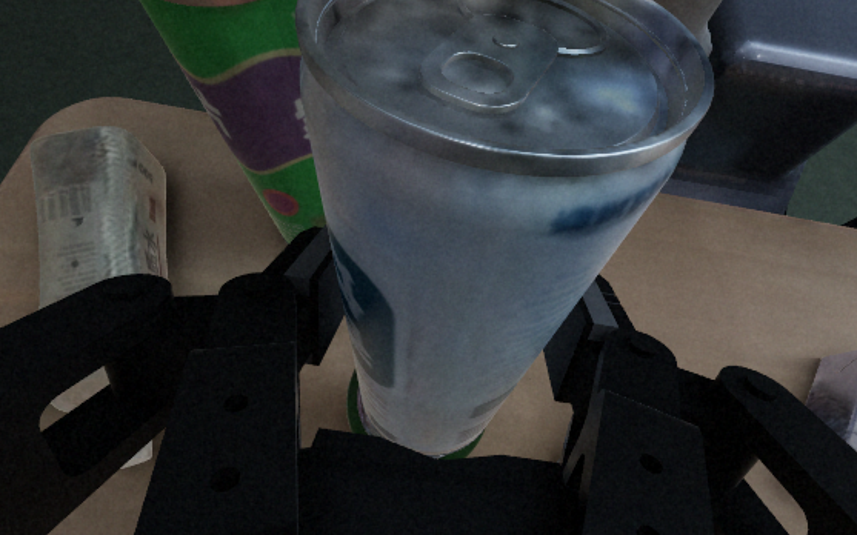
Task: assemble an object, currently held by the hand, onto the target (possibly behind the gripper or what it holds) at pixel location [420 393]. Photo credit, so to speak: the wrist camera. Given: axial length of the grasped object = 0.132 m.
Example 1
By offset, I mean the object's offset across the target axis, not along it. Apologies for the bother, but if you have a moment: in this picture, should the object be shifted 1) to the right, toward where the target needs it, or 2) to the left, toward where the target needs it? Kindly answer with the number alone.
2
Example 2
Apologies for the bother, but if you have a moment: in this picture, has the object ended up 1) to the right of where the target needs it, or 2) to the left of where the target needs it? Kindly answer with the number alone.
1
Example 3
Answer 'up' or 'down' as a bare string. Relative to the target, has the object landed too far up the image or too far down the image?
up
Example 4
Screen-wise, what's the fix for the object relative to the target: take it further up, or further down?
Take it further down on the screen.
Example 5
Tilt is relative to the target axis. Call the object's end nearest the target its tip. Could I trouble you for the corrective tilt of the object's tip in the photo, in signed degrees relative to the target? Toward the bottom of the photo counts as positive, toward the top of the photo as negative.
-12°
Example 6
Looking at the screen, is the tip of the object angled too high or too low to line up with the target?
Too low
